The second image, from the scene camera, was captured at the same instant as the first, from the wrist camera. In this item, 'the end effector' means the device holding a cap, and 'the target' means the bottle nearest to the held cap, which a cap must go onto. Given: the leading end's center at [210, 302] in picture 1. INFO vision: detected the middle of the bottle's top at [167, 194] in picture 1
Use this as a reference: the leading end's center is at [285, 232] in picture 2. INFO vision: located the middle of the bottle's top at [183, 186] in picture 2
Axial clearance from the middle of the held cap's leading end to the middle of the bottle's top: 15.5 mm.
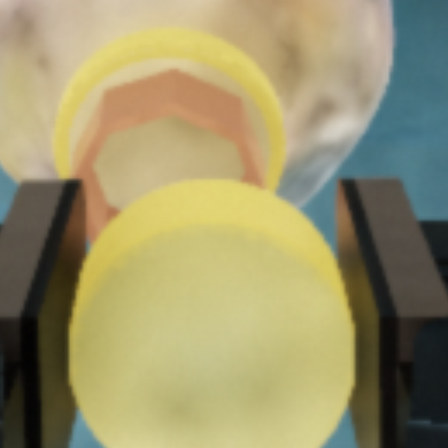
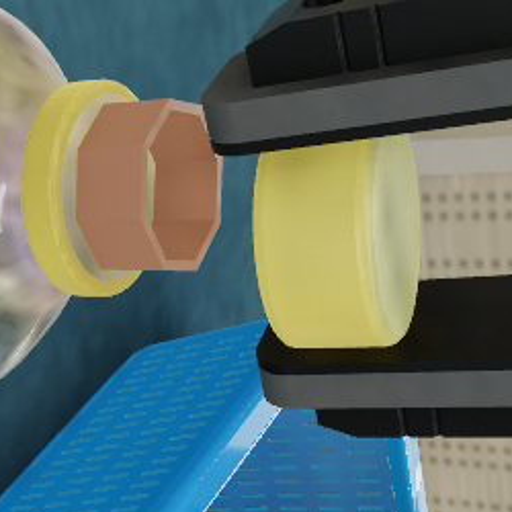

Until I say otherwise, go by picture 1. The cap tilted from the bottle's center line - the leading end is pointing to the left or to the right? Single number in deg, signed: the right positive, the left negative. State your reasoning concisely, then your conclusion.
Leading end at [210, 302]
10 mm back along its center line: [211, 346]
If it were straight, that would be at [211, 359]
The difference has a component of 0.2 px to the right
At about 9.7 px/mm, that's 0.2 / 9.7 = 0.0 mm
Its back end leans asin(0.0 / 10) = 0° that way
So: 0

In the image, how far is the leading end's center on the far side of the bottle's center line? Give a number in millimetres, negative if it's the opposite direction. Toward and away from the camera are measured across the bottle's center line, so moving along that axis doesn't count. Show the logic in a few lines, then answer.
Picture 1: leading end at [210, 302], bottle at [167, 194]
Picture 2: leading end at [285, 232], bottle at [183, 186]
Let g be the gap along the axis, d the offset away from picture 1's camera, and s the offset to the right in picture 1
s ≈ 5.0 mm
In picture 1 it looks 11.3 mm out along the axis: 0.5 g + 0.87 d - 0.03 s = 11.3
In picture 2 it looks 12.7 mm out along the axis: 0.88 g - 0.44 d + 0.17 s = 12.7
Solving: g = 15.6 mm, d = 4.2 mm
So: 4.2

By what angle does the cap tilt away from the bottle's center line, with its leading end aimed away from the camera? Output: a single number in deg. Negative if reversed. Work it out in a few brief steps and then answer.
If it were straight, the cap would be seen about 34° from end-on
It's seen about 26° from end-on
Its back end leans 34 - 26 = 8° nearer to the camera, so its leading end points further from the camera
So: 8
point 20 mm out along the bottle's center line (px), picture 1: [164, 291]
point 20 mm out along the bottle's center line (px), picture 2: [327, 181]
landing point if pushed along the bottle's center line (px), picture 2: [175, 233]
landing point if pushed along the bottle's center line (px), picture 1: [208, 226]
